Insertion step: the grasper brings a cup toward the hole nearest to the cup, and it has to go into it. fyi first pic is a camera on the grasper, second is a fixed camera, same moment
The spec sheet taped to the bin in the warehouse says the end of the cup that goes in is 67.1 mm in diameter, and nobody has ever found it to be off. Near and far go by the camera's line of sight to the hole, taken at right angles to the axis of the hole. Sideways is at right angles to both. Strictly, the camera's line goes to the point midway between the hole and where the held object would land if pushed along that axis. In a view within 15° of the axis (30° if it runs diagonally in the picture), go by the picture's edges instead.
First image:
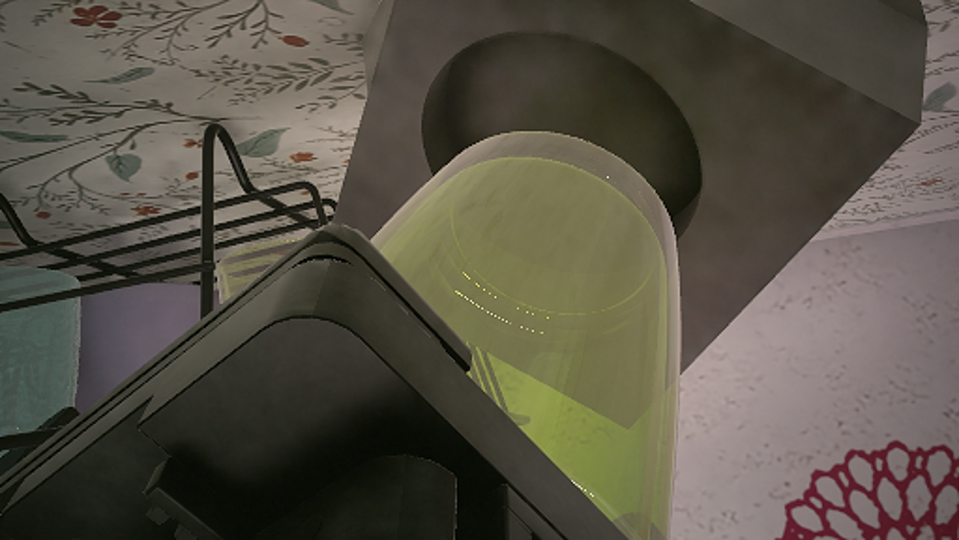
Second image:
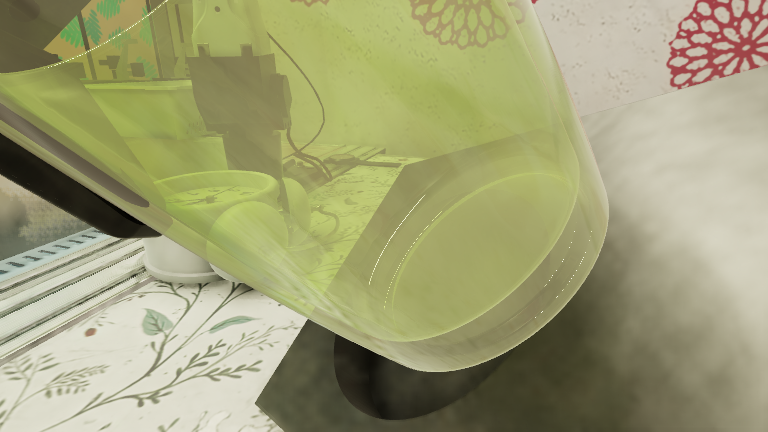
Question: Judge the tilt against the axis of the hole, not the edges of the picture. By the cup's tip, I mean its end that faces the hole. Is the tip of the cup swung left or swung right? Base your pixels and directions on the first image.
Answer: It's swung left.

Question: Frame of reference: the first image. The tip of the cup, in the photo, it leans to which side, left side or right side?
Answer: left

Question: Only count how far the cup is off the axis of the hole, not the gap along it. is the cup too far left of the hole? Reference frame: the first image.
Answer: no

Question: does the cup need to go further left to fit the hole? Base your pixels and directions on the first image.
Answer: yes

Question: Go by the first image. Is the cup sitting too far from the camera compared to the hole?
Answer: Yes

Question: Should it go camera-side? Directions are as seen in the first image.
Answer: Yes.

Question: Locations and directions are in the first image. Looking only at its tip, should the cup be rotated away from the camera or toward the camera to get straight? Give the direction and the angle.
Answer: Toward the camera, 3°

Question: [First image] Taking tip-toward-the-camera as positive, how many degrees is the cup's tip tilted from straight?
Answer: -3 degrees
